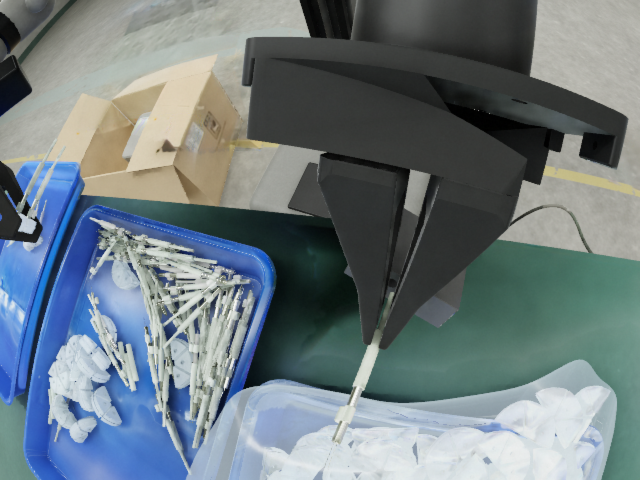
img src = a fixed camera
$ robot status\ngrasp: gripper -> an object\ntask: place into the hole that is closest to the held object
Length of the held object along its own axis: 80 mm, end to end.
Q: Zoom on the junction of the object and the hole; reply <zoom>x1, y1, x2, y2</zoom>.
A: <zoom>340, 250, 440, 350</zoom>
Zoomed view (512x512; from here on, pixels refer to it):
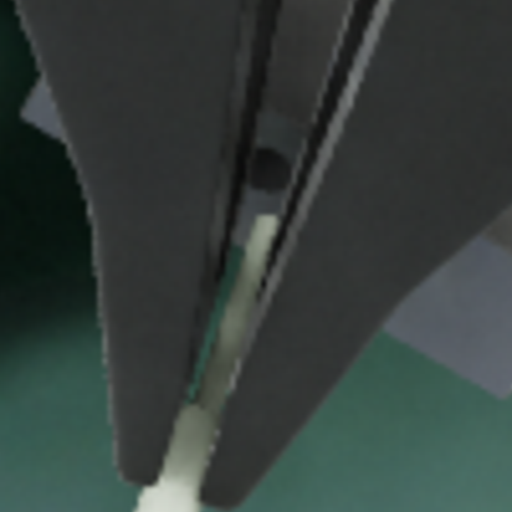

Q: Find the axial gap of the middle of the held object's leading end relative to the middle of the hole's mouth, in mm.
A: 4

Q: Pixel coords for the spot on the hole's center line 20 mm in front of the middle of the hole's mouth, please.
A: (191, 331)

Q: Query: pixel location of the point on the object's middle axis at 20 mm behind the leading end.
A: (206, 406)

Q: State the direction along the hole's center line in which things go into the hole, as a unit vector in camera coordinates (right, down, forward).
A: [0.44, -0.56, 0.70]

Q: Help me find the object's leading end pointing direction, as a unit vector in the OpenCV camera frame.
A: [0.39, -0.64, 0.66]

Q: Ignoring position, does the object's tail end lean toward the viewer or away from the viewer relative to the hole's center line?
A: Away

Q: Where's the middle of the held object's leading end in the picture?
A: (269, 221)

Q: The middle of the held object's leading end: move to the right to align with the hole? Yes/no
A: No

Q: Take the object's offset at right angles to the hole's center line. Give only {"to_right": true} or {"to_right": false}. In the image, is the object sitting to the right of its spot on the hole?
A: {"to_right": true}

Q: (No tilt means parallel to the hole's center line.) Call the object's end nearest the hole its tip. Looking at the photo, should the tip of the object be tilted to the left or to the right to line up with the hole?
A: To the right.

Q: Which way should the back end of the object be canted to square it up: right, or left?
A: It should be canted left.

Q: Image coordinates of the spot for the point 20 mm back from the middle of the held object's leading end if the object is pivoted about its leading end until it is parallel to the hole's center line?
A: (195, 390)

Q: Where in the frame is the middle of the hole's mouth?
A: (263, 169)

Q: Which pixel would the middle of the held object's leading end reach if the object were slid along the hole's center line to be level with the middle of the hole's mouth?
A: (281, 194)
